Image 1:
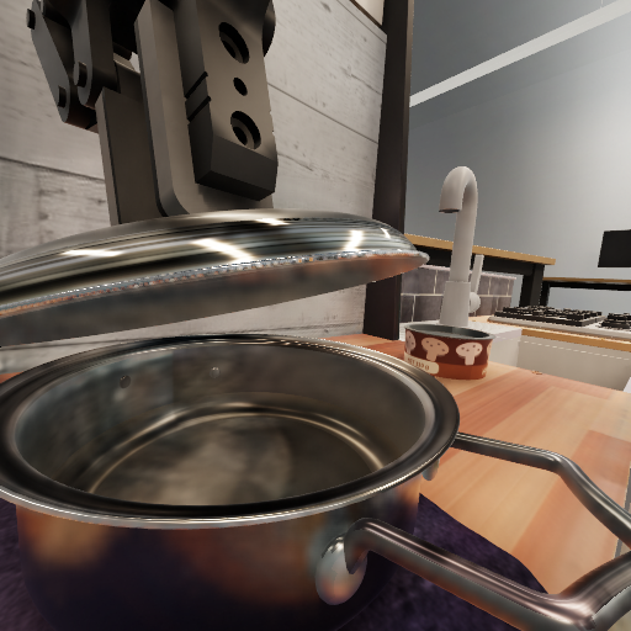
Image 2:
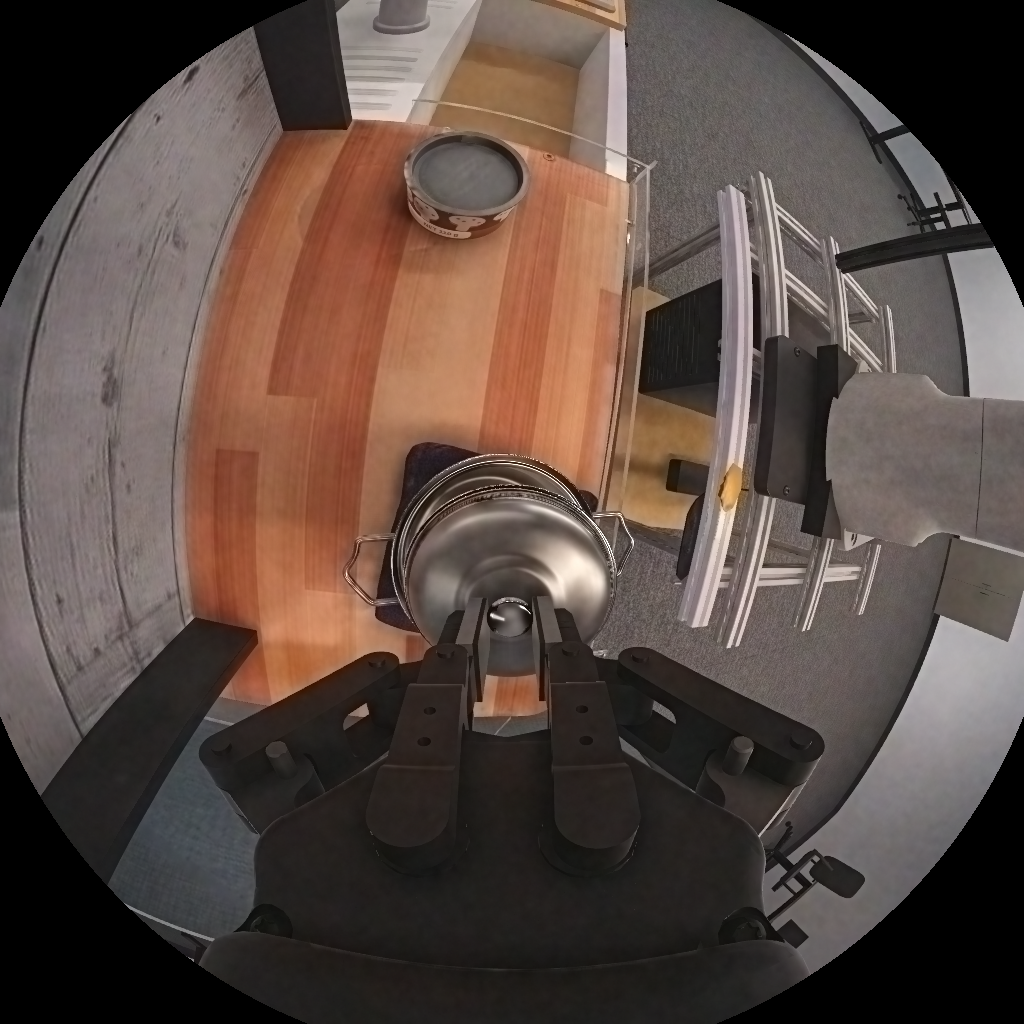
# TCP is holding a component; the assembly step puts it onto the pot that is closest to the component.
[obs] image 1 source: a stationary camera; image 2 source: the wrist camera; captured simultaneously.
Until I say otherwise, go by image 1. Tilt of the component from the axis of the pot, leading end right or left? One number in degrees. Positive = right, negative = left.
13

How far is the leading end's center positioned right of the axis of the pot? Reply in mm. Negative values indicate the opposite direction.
-6.1

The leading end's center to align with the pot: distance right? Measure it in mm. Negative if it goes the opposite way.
6.1

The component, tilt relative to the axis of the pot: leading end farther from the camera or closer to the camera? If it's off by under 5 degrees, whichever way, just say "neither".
closer

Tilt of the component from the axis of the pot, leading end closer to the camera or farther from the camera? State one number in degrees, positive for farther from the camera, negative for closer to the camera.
-10

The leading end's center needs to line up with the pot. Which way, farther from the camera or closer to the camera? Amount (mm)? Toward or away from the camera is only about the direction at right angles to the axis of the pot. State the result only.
farther, 3.7 mm

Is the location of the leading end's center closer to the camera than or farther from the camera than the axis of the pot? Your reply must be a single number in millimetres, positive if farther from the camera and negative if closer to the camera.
-3.7
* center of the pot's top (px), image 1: [249, 376]
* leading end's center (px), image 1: [226, 306]
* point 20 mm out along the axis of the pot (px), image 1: [252, 299]
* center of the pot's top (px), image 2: [500, 562]
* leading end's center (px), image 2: [509, 591]
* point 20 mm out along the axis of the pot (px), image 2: [511, 576]
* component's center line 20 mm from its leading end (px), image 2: [509, 616]
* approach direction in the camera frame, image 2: [-0.27, -0.17, 0.95]
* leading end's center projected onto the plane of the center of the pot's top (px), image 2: [499, 577]
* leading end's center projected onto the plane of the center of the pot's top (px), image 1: [224, 382]
